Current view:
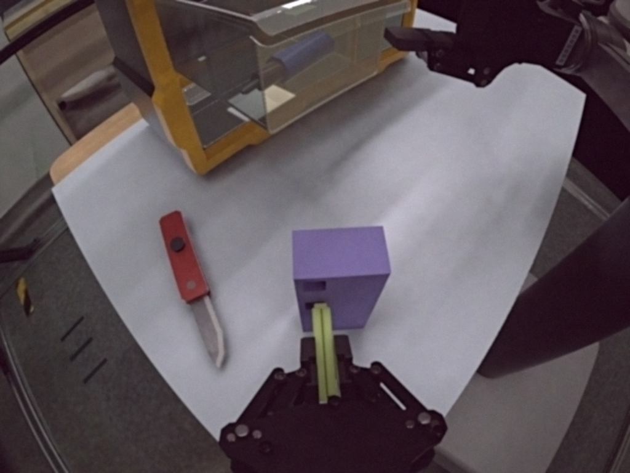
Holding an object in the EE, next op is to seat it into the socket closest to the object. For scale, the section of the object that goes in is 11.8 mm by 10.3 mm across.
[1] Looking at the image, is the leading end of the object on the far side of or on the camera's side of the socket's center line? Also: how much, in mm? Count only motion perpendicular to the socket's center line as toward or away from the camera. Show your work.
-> Leading end at (320, 305), socket at (314, 305)
Gap along the axis ≈ 2.3 mm
Pushed straight in, it lands at (320, 301)
Its miss has a component of 3.7 px towards the camera
Scale that way ≈ 0.55 px/mm
Offset = 3.7 / 0.55 = 6.7 mm
Answer: camera's side, 6.7 mm
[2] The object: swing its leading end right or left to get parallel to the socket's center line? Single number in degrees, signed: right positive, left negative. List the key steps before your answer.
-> Leading end at (320, 305)
50 mm back along its center line: (326, 391)
If it were straight, that would be at (325, 391)
The difference has a component of 0.3 px right
At about 1.86 px/mm, that's 0.3 / 1.86 = 0.2 mm
Its back end leans asin(0.2 / 50) = 0° that way
Answer: 0
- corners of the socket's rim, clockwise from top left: (304, 302), (325, 301), (324, 308), (305, 309)
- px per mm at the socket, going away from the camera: 0.5
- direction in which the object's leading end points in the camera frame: [-0.06, -0.87, 0.50]
